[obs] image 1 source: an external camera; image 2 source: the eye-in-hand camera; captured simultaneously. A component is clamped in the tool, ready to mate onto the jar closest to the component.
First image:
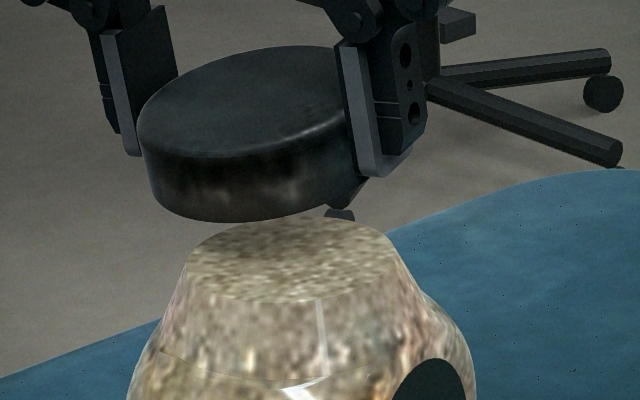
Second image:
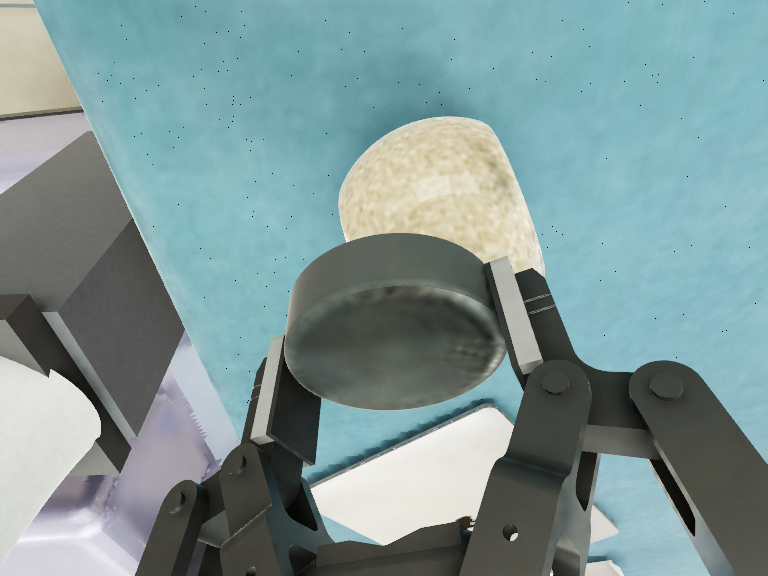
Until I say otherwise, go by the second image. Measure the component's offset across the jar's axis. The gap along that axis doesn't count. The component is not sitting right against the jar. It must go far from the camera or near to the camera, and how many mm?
Far from the camera, by 17.1 mm.
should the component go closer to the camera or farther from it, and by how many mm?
farther from the camera, 17.1 mm
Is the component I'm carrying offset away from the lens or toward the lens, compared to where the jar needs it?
It's offset toward the lens.
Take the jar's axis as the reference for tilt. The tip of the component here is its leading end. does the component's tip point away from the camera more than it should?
no
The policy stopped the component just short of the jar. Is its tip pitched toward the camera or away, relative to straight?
Its tip is pitched toward the camera.
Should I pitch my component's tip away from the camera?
Yes.
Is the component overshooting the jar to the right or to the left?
left
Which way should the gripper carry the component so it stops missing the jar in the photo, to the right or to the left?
It should carry it to the right.
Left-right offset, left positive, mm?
23.0 mm
